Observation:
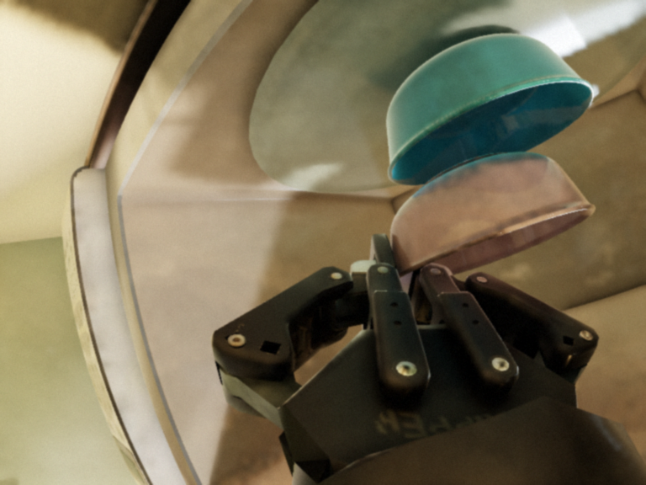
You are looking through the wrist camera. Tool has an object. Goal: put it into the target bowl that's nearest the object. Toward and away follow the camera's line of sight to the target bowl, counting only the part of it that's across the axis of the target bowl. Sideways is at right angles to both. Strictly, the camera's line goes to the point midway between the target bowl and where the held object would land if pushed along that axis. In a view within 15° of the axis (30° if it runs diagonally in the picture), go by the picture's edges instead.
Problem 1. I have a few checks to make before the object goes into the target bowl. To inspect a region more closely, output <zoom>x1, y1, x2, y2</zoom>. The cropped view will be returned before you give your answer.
<zoom>240, 0, 630, 390</zoom>
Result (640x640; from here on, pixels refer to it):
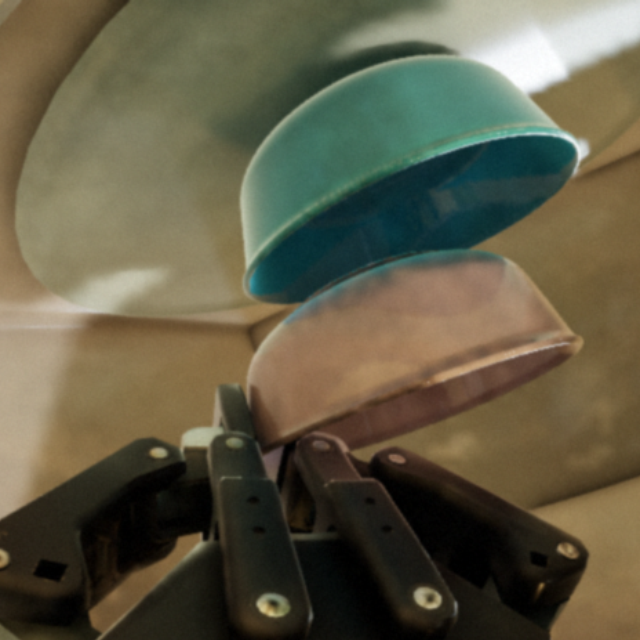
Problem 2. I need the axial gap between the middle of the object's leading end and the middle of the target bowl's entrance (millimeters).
12.0 mm
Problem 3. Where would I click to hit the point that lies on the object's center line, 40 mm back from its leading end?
x=417, y=414
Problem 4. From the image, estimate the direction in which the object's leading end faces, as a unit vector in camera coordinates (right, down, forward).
[-0.23, -0.93, 0.27]
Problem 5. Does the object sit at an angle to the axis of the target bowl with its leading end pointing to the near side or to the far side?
Far side
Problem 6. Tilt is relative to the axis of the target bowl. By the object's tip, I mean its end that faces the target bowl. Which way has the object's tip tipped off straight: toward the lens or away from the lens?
Away from the lens, by 9°.
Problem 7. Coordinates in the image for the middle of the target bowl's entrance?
x=418, y=232
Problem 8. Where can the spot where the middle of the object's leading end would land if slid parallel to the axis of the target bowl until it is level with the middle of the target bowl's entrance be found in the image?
x=361, y=267
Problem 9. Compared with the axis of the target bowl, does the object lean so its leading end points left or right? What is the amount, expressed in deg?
Left, 1 degree
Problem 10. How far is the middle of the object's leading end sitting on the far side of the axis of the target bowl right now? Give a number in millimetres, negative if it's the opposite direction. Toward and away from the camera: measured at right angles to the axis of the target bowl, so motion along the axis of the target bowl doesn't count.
13.9
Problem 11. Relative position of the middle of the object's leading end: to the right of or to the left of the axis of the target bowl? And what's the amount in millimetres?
Left, 22.0 mm
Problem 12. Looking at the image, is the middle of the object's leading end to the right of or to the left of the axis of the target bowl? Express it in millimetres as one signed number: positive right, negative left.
-22.0
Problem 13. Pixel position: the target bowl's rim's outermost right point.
x=571, y=170
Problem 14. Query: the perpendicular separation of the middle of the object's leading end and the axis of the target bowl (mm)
26.0 mm
